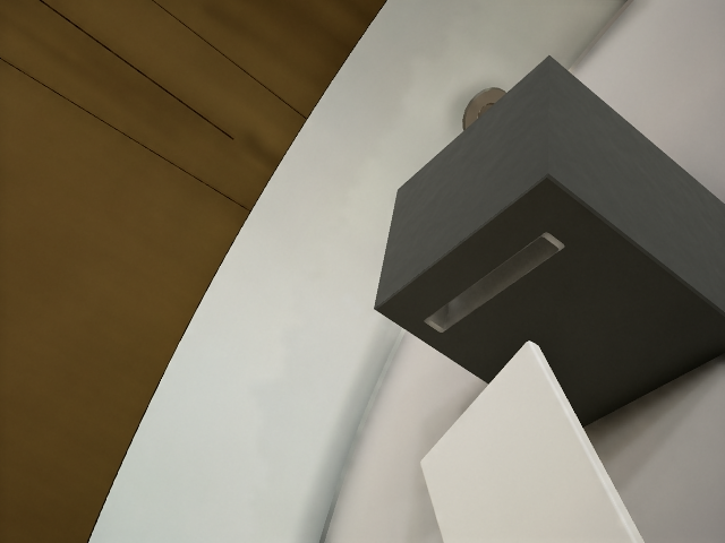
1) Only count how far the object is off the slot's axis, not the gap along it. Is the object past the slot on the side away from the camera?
No
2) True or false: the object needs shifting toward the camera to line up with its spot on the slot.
False
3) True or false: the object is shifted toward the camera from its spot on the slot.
True
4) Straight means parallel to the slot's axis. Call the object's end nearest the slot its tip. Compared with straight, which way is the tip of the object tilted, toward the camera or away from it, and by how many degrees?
Away from the camera, 13°
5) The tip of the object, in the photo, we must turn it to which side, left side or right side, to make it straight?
right
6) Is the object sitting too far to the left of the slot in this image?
Yes
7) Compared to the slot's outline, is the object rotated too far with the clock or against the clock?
against
